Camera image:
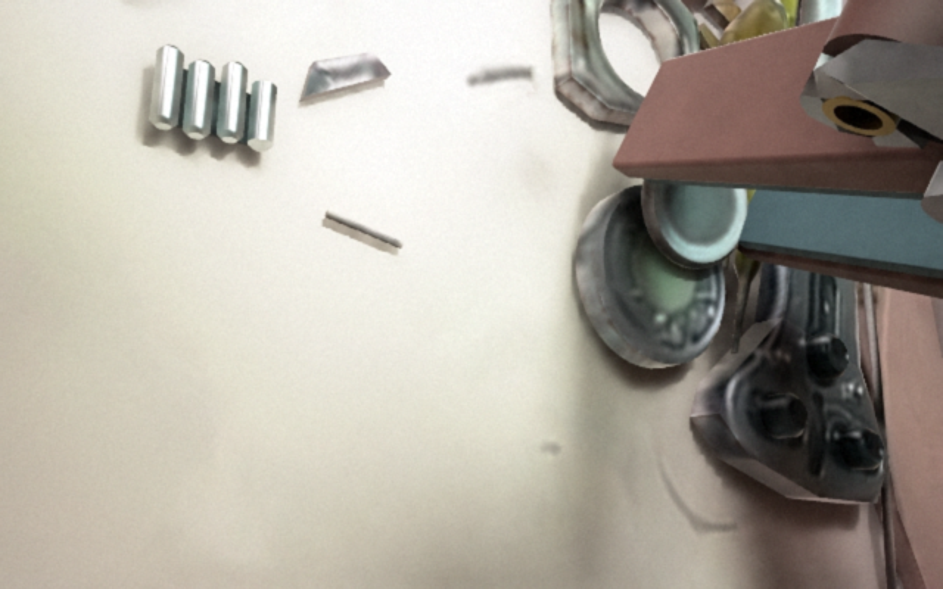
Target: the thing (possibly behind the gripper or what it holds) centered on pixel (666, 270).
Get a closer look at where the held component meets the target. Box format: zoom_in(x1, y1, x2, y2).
zoom_in(370, 0, 880, 510)
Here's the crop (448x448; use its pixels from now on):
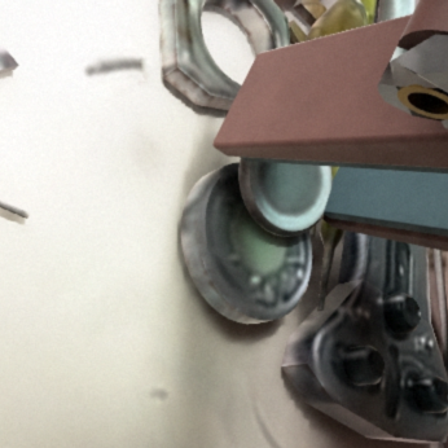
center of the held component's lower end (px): [281, 178]
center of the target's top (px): [261, 238]
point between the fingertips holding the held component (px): [308, 144]
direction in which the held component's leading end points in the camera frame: [-0.47, 0.01, 0.88]
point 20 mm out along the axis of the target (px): [343, 211]
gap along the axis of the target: 3.5 mm
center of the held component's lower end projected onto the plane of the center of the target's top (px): [268, 183]
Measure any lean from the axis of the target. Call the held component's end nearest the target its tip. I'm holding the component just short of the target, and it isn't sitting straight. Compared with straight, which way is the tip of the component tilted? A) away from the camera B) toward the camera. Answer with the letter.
A
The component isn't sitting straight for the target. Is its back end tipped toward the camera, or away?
Toward
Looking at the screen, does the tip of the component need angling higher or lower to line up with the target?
Lower
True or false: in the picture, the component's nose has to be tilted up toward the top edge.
False
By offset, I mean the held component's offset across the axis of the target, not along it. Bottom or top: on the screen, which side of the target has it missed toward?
top
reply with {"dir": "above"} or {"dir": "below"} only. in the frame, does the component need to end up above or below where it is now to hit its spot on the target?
{"dir": "below"}
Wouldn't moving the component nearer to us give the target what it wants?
Yes
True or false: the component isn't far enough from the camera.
False
